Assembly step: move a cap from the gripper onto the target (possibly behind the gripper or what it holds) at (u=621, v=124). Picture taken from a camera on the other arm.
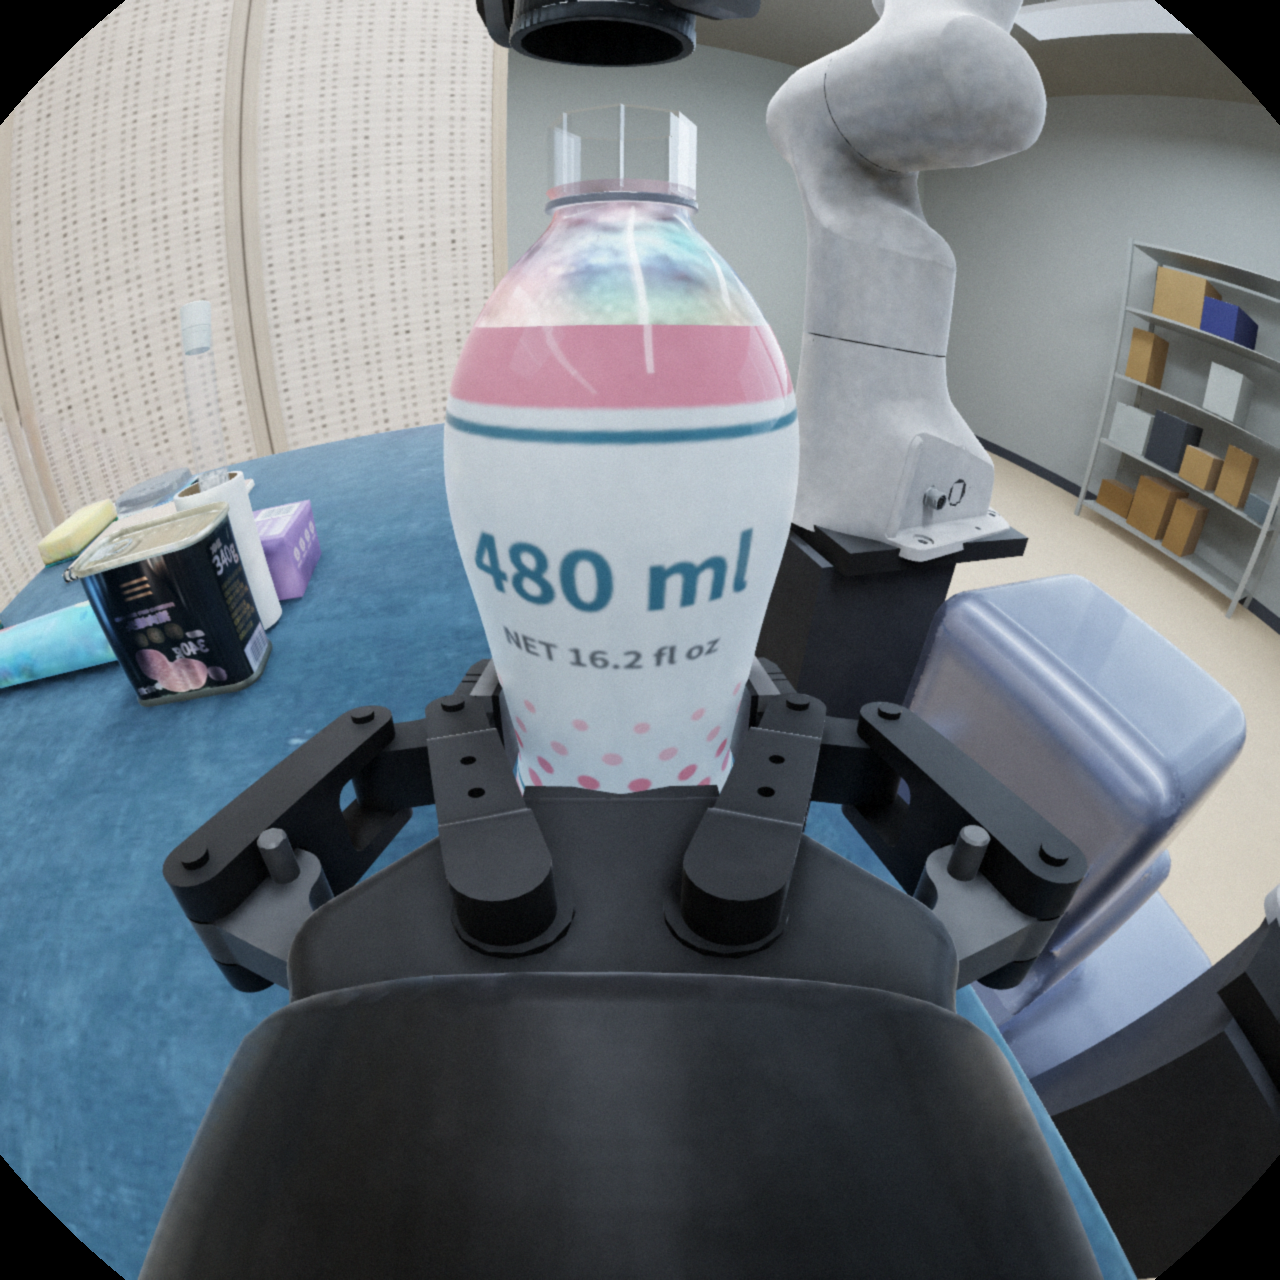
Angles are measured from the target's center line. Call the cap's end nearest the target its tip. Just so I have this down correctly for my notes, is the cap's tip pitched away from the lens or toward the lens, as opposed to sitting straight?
Away
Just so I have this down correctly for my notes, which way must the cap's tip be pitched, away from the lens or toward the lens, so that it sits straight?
Toward
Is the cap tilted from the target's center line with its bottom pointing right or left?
Left
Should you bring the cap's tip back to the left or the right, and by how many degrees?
The right, 3°
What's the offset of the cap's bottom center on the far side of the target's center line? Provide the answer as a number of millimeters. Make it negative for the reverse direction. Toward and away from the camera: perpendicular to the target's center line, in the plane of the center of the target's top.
-4
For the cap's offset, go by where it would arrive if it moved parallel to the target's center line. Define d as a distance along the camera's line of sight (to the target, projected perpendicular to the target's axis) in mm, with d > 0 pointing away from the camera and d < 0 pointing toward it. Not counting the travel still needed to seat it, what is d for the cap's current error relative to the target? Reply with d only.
-4
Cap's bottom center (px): [602, 44]
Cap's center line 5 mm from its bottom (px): [604, 21]
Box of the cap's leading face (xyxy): [509, 16, 695, 67]
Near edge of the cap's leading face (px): [600, 15]
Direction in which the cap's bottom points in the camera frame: [-0.06, 0.76, 0.65]
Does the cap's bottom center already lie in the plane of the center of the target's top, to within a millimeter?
No
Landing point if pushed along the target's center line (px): [600, 117]
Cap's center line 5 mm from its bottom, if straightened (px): [602, 22]
